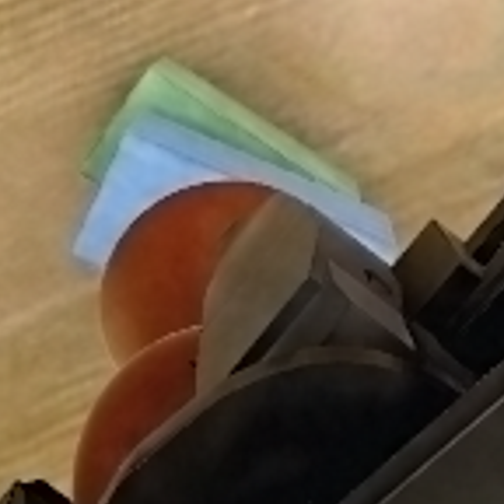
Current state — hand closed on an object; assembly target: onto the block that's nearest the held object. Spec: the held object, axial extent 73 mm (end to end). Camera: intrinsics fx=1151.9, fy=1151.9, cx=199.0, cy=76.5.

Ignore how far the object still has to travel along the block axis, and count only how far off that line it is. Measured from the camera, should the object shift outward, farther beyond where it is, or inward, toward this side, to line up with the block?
Outward
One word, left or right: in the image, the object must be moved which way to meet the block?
left
